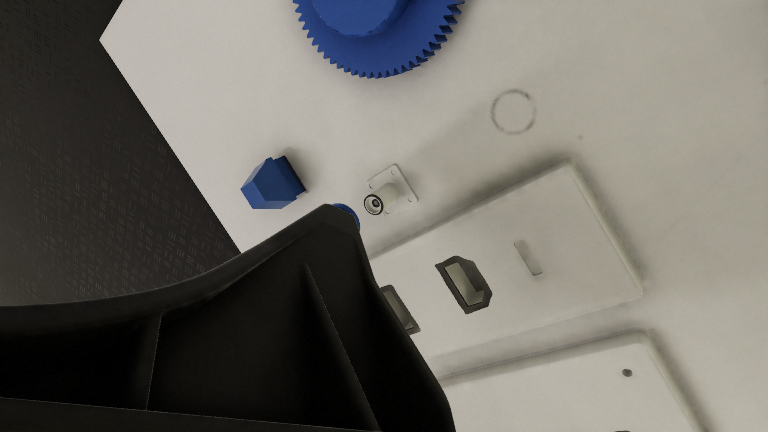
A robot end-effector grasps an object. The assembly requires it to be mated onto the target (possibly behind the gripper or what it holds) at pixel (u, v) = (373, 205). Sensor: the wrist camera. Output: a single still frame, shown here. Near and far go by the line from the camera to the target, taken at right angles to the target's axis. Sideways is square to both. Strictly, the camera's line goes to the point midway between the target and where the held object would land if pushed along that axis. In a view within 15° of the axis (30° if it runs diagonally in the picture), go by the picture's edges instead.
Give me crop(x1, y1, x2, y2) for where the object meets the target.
crop(310, 150, 410, 250)
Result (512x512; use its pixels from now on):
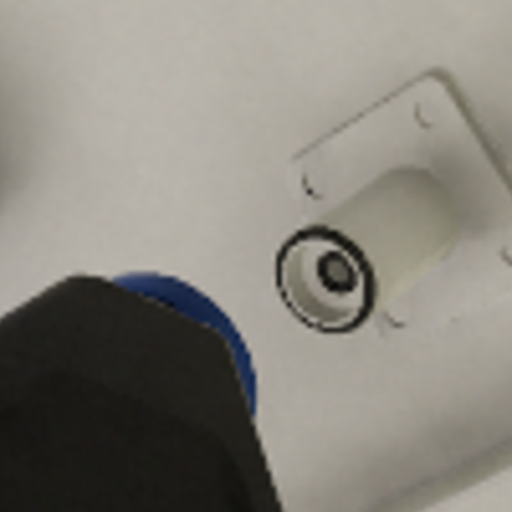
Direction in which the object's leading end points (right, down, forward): [0.40, -0.31, 0.86]
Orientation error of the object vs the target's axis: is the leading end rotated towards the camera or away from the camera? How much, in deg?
Away, 5°
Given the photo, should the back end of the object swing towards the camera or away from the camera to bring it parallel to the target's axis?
Away
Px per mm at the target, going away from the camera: 11.0
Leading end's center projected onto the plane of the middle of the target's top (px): (311, 266)
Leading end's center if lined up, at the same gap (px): (174, 392)
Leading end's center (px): (162, 374)
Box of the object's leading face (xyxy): [67, 269, 260, 475]
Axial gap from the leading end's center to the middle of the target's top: 20.8 mm
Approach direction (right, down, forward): [0.45, -0.37, 0.81]
